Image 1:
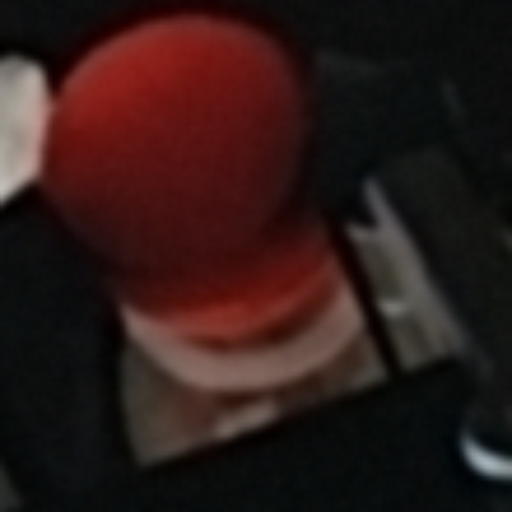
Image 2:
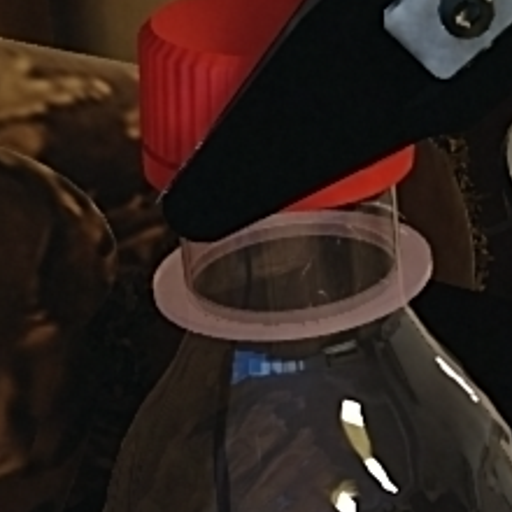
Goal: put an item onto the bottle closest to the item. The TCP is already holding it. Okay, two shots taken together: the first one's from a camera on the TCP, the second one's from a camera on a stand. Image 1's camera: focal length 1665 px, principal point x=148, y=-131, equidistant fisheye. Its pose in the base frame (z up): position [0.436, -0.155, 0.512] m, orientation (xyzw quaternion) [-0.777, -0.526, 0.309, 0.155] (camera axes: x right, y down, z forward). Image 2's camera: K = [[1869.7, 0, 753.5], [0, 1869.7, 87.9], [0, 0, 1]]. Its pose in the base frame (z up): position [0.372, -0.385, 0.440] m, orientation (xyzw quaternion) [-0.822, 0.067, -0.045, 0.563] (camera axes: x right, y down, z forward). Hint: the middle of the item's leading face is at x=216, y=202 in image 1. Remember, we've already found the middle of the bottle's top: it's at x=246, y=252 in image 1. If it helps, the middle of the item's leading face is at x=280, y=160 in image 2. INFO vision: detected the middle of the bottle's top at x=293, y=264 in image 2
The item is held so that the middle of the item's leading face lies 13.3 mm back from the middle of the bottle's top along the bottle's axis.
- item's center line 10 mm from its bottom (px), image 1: x=192, y=168
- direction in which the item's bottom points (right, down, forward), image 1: [0.29, 0.53, 0.80]
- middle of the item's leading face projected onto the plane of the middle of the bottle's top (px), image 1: x=248, y=248
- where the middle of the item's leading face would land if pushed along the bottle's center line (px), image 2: x=291, y=262
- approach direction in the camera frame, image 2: [0.00, 0.93, 0.36]
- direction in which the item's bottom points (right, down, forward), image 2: [-0.05, 0.94, 0.34]
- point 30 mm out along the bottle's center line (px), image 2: x=270, y=26
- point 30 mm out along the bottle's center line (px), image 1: x=166, y=140
